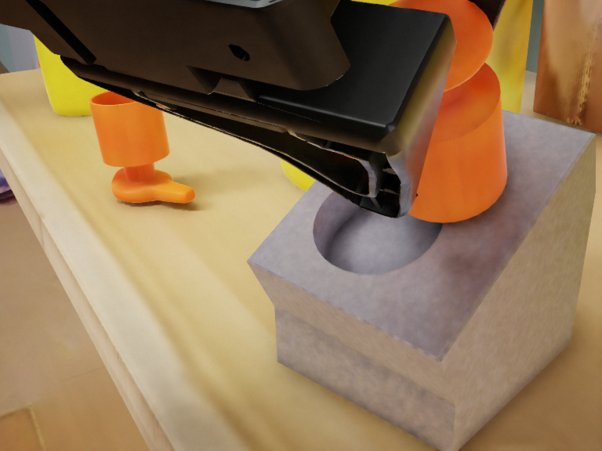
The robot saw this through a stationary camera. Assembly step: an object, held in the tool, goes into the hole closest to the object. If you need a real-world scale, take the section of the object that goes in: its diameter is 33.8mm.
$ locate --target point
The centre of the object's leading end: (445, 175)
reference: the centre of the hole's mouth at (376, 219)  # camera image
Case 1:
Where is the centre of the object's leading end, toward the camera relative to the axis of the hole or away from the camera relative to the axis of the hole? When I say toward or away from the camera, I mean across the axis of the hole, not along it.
away
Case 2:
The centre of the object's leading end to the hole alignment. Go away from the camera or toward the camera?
toward
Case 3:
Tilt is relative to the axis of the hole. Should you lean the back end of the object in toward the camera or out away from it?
away
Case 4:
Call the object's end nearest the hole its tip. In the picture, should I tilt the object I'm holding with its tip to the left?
No
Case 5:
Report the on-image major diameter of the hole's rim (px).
134 px
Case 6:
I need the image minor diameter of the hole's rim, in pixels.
100 px
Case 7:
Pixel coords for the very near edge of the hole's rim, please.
(389, 272)
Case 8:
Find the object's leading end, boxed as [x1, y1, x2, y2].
[386, 131, 507, 222]
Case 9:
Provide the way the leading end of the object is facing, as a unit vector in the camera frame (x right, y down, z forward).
[0.22, 0.59, 0.78]
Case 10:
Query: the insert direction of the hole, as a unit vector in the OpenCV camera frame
[0.30, 0.61, 0.73]
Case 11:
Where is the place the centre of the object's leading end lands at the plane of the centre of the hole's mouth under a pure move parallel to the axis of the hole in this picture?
(447, 180)
